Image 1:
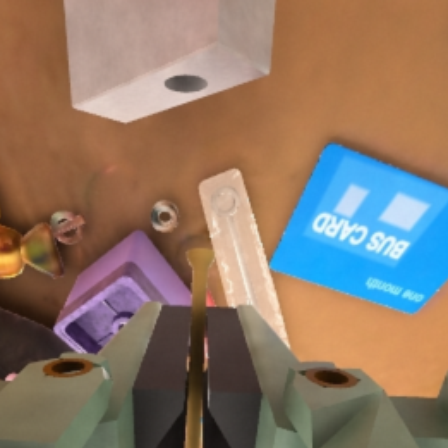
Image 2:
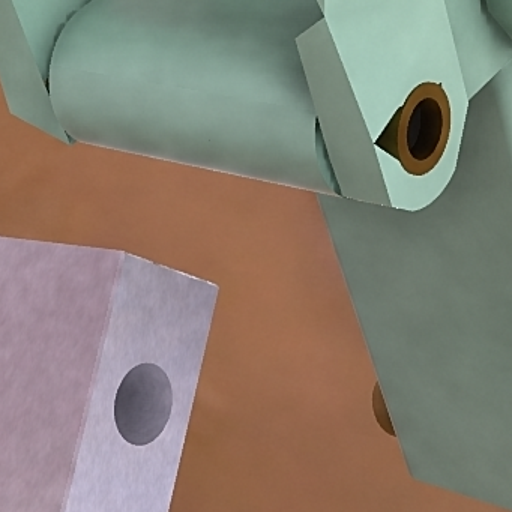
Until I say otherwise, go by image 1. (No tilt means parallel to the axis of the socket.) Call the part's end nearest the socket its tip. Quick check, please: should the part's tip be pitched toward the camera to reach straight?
Yes

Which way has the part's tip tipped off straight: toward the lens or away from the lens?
Away from the lens, by 16°.

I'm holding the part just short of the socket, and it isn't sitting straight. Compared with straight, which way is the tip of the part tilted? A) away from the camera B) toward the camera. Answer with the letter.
A

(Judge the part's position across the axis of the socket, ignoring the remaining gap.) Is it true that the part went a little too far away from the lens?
No

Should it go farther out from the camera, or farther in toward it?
Farther out from the camera, 3 mm.

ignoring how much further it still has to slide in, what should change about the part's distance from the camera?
make it farther

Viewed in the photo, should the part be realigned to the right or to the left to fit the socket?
Left

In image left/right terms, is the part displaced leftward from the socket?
No
